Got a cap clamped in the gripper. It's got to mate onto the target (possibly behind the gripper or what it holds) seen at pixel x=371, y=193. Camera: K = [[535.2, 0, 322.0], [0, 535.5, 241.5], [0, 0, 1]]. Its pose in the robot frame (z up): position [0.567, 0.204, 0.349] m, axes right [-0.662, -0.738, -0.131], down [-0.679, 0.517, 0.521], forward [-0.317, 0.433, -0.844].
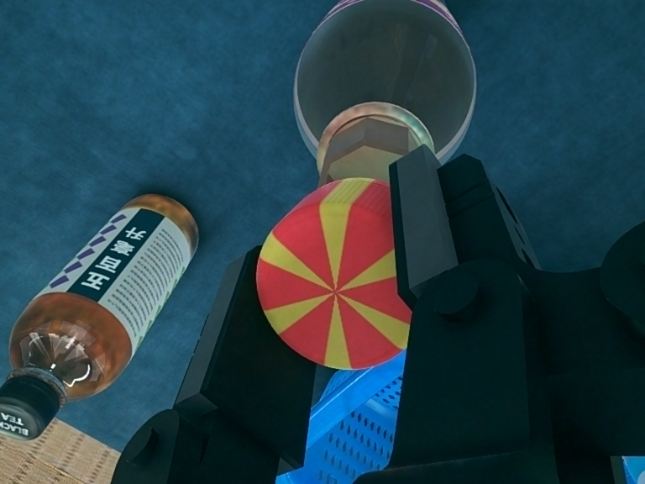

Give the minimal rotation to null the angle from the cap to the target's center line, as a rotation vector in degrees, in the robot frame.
[-2, -18, 0]

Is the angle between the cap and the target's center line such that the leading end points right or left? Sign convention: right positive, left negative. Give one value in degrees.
11

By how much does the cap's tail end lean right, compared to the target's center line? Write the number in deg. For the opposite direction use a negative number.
-11

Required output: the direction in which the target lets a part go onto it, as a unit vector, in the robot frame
[0.00, 0.00, -1.00]

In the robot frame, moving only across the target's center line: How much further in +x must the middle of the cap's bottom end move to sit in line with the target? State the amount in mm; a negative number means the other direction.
1.5

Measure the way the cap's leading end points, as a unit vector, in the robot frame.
[-0.30, 0.03, -0.95]

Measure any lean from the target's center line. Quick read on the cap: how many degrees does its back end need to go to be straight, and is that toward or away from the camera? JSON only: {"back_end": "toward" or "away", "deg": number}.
{"back_end": "away", "deg": 14}

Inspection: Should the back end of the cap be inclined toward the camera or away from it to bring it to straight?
The back end should be inclined 14° away from the camera.

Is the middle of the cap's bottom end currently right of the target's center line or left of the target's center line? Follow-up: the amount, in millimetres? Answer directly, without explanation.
left, 0.3 mm

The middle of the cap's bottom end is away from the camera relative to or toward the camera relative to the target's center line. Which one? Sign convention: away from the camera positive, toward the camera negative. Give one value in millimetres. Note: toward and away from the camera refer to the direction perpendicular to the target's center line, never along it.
2.4
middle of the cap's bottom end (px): (361, 258)
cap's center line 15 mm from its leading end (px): (340, 285)
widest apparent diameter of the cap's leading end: 165 px
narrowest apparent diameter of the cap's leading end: 151 px
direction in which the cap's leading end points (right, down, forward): [0.30, -0.27, 0.91]
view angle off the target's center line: 26°
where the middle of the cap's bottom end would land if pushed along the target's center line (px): (368, 203)
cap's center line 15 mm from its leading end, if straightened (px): (355, 307)
